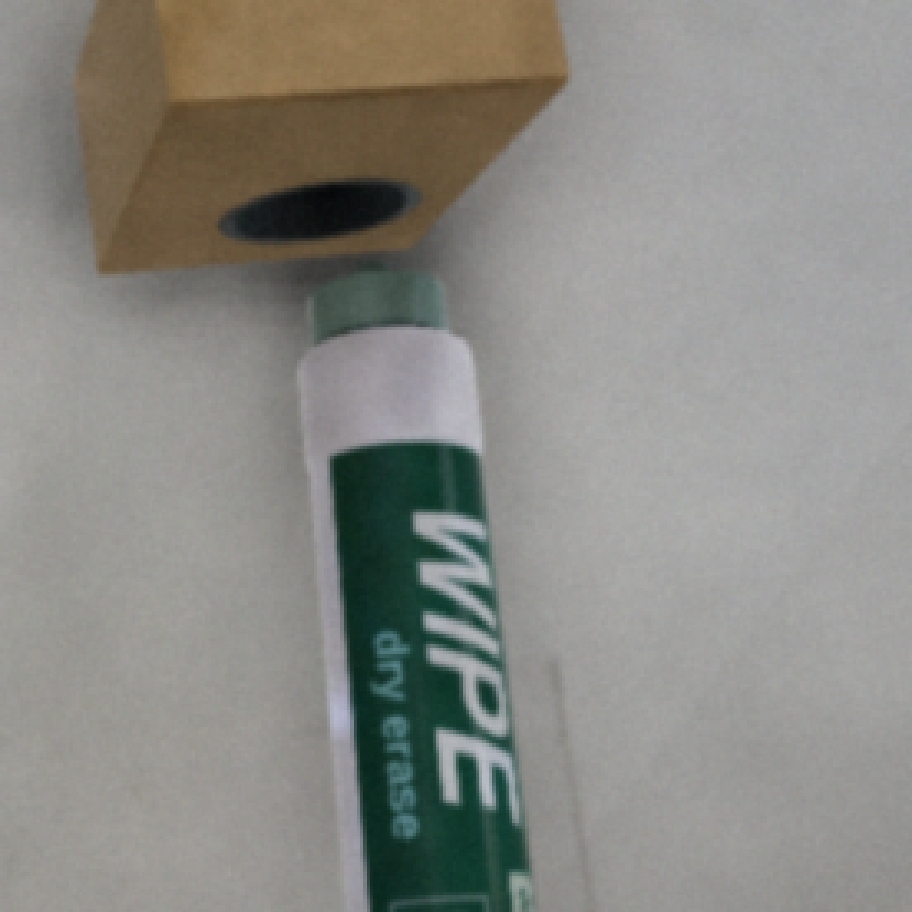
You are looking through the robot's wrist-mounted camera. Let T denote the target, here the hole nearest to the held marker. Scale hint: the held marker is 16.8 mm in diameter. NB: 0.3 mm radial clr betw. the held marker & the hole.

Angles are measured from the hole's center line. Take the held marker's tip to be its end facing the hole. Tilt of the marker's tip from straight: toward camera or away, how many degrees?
Away, 9°
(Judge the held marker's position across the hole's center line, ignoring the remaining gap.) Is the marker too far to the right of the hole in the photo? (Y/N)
Y
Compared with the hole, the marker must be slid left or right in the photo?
Left
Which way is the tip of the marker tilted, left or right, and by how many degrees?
Right, 3 degrees
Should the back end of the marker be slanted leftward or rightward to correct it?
It should be slanted rightward.
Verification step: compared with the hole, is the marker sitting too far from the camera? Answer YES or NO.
YES
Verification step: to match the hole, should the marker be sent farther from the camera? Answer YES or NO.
NO
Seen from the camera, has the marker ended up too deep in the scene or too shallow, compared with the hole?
Too deep
